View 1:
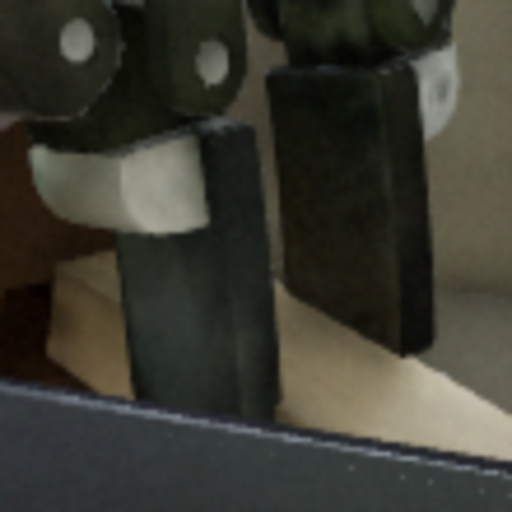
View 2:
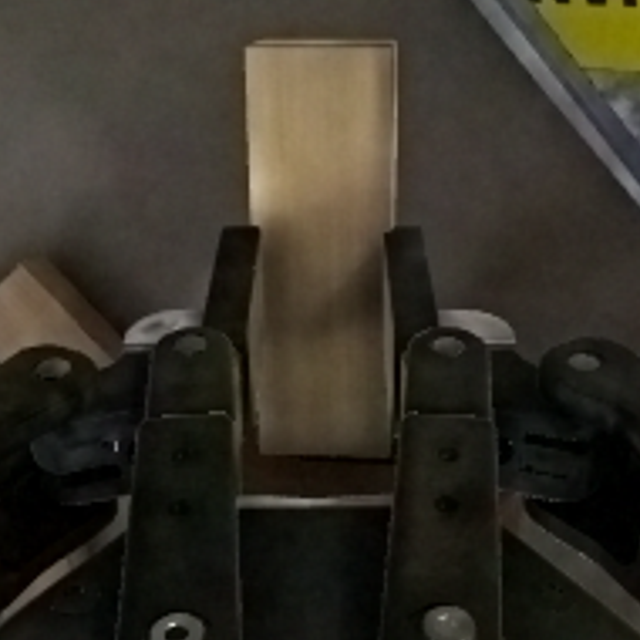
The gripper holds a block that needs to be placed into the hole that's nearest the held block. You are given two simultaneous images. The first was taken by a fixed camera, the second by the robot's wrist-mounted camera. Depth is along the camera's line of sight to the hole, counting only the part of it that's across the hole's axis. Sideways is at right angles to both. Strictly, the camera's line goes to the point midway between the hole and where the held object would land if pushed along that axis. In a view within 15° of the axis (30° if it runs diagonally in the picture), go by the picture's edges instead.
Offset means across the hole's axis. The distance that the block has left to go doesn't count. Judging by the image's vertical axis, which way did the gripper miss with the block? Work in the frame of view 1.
Up
